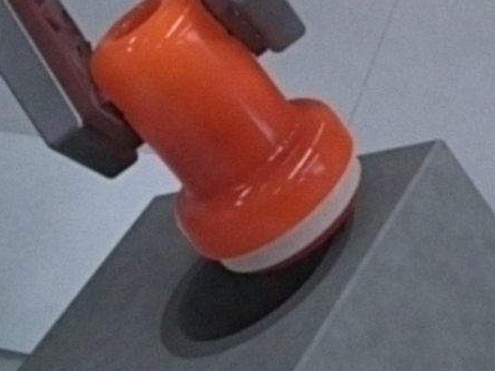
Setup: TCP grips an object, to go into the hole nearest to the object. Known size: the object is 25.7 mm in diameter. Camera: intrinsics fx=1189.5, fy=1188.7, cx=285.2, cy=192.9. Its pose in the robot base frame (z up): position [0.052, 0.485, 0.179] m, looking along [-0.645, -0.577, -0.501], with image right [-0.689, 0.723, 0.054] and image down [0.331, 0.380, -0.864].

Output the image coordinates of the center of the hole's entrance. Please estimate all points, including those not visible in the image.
(254, 268)
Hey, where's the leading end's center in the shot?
(297, 219)
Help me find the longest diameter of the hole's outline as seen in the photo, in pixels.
195 px
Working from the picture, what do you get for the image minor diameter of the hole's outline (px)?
84 px
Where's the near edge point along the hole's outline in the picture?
(281, 305)
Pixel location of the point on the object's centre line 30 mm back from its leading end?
(161, 52)
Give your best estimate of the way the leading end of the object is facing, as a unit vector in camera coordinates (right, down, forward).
[0.57, 0.71, 0.41]
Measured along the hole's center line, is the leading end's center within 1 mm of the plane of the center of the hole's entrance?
No
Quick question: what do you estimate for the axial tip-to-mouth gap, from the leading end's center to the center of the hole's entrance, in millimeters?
3.0 mm
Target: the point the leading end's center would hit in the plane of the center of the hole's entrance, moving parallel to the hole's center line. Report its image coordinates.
(309, 235)
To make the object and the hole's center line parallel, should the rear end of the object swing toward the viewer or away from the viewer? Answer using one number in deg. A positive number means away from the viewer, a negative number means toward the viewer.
0.2
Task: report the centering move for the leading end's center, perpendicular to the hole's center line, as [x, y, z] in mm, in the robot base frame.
[5.4, -4.9, -5.6]
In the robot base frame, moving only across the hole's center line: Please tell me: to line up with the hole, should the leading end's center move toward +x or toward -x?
+x
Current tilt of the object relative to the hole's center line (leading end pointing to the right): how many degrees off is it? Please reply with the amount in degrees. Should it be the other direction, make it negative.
0.6
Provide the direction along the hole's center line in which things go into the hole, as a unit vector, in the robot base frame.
[-0.41, 0.45, -0.79]
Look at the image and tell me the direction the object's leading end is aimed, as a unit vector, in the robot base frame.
[-0.42, 0.45, -0.79]
